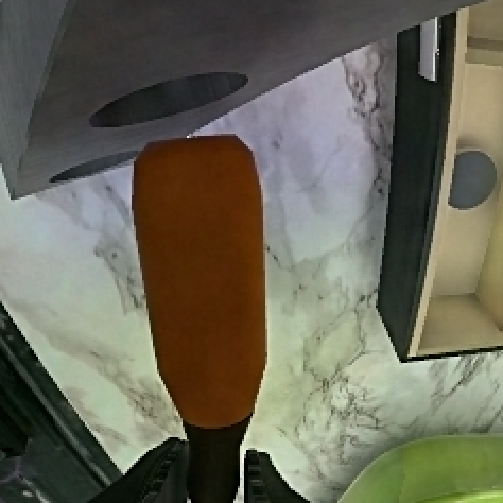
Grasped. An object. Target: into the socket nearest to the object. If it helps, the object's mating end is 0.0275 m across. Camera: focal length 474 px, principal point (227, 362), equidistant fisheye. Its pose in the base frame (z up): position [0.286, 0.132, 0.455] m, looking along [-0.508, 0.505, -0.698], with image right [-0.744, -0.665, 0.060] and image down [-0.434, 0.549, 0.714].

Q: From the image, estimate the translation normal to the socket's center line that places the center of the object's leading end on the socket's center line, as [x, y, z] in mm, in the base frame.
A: [4.1, -0.4, 7.7]
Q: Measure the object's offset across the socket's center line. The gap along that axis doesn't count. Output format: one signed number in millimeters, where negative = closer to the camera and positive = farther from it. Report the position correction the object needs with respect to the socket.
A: -8.3
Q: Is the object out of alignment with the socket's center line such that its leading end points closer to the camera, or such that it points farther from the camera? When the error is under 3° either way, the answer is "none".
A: closer
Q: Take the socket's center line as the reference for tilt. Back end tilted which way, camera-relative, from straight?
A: Away from the camera.
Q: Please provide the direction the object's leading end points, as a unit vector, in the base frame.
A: [0.65, -0.70, -0.31]
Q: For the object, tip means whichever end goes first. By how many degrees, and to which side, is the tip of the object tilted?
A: 12° to the right
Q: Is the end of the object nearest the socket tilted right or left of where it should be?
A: right
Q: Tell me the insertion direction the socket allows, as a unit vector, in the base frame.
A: [0.76, -0.50, -0.42]
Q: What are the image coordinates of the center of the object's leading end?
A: (192, 135)
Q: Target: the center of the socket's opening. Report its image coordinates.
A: (168, 101)
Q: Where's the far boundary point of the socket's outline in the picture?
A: (173, 115)
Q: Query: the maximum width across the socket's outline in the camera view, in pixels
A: 165 px
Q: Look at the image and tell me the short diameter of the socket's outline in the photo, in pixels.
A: 35 px
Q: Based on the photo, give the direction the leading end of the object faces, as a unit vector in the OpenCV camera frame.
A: [-0.04, -0.89, -0.46]
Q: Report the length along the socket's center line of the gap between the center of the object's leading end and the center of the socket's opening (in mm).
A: 6.8 mm
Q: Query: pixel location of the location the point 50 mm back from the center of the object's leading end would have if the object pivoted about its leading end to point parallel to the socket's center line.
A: (252, 355)
